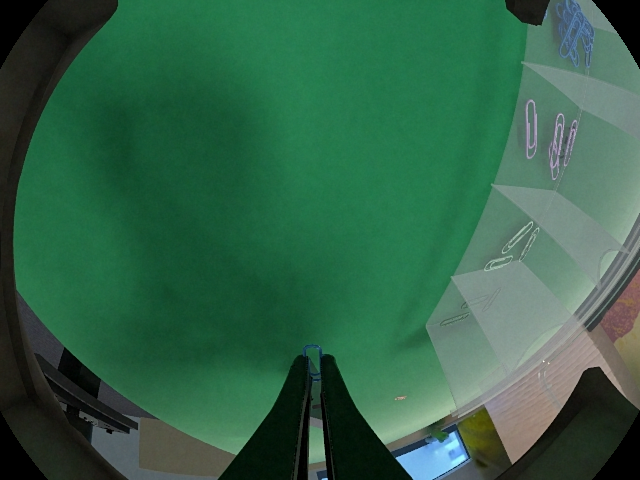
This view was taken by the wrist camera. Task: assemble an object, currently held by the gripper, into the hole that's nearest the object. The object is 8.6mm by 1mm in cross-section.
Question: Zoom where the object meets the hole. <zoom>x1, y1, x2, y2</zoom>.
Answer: <zoom>260, 340, 360, 440</zoom>
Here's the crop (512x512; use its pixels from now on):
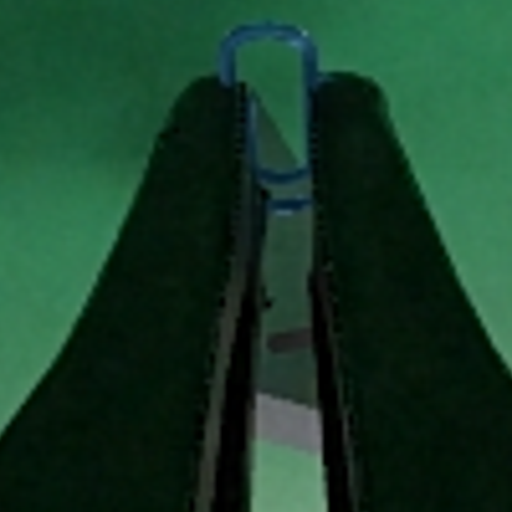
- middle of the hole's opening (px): (313, 336)
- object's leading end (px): (283, 209)
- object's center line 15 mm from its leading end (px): (279, 122)
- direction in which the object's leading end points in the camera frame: [0.01, 0.87, 0.49]

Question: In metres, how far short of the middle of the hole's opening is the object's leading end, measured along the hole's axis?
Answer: Can't tell exactly when looking along the axis: about 0.016 to 0.031 m. A side view would settle it.
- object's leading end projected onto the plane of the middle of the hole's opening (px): (283, 294)

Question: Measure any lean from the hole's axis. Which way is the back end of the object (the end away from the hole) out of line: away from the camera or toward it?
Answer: Away from the camera

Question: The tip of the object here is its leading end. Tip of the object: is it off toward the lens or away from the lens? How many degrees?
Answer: Toward the lens, 8.1°

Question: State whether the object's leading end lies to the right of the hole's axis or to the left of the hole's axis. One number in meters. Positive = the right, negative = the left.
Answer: -0.003

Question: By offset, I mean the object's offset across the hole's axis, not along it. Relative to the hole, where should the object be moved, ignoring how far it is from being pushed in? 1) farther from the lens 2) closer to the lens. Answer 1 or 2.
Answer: 2

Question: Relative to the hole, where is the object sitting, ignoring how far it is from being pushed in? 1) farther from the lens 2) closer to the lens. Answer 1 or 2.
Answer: 1

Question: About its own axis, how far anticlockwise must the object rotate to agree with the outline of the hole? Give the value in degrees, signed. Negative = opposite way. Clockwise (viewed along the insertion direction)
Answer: 12.4

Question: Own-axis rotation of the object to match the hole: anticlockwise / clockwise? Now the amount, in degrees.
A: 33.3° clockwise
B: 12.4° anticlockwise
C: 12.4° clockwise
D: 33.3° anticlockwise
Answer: B

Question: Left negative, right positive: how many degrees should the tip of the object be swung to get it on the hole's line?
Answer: -1.7°

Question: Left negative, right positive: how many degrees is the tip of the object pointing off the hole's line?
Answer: 1.7°
